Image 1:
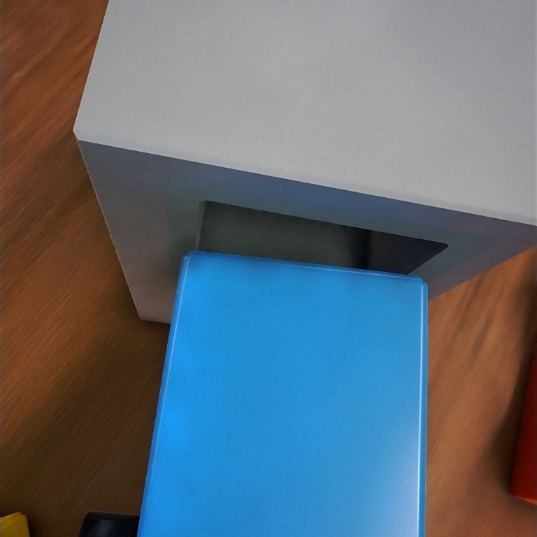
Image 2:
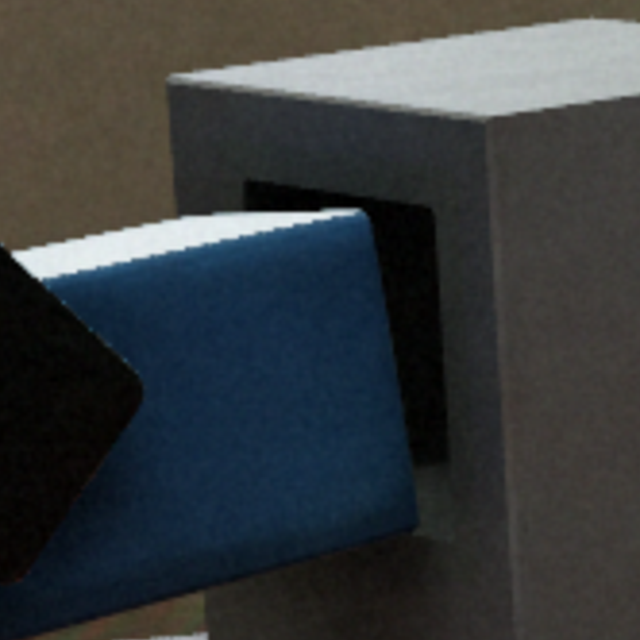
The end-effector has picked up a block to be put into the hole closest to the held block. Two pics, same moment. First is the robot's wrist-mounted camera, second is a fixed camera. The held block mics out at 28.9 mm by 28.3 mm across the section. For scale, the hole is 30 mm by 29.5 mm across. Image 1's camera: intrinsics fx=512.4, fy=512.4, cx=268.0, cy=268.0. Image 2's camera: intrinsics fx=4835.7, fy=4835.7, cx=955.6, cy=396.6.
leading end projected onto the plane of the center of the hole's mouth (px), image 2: (345, 362)
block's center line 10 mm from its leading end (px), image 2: (216, 392)
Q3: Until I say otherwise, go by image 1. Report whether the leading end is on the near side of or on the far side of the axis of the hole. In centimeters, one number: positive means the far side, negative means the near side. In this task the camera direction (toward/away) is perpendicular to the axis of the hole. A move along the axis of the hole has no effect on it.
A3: 0.04
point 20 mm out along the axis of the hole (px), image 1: (285, 409)
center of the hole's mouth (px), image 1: (300, 263)
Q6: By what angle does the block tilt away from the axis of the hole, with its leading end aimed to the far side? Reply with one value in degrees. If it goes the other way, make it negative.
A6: -2.6
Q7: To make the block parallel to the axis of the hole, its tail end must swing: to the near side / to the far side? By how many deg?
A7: near side, 2.6°
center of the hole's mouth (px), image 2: (347, 357)
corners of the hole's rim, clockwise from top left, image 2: (242, 178), (434, 206), (455, 543), (264, 499)
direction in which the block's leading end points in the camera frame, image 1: [0.10, -0.96, 0.28]
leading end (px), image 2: (309, 369)
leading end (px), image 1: (294, 290)
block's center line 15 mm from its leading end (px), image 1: (284, 401)
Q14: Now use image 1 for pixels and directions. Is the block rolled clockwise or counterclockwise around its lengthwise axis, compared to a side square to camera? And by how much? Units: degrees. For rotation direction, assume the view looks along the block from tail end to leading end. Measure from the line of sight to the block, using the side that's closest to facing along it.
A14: clockwise, 4.5°
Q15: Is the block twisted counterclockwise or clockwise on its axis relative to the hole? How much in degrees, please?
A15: counterclockwise, 6.2°
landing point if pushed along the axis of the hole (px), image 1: (297, 263)
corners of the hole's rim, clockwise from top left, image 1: (199, 199), (452, 244), (364, 304), (193, 276)
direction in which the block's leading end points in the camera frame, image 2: [0.72, -0.20, 0.66]
